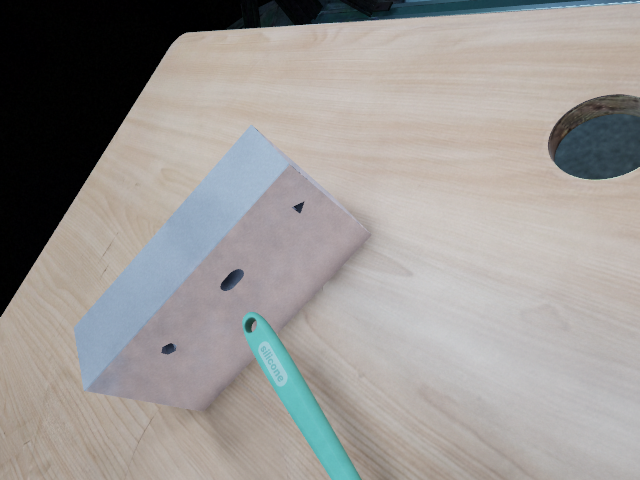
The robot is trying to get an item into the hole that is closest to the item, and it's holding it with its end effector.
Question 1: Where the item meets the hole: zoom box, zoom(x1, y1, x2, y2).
zoom(130, 260, 320, 450)
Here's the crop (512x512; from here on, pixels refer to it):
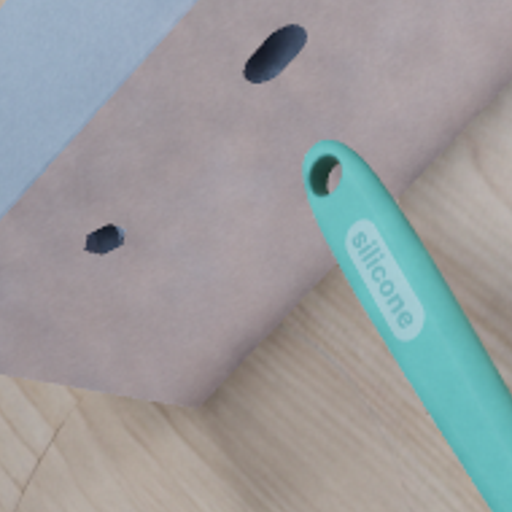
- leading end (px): x=316, y=147
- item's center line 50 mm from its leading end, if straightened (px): x=431, y=357
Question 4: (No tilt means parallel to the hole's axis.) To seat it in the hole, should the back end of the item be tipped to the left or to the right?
left
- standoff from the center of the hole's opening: 28.5 mm
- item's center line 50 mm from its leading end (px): x=447, y=364
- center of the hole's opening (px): x=275, y=54
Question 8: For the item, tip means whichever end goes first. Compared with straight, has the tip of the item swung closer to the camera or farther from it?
closer
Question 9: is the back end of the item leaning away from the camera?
yes
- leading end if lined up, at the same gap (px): x=328, y=148
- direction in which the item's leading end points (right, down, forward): [-0.52, -0.61, 0.60]
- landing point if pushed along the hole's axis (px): x=264, y=53
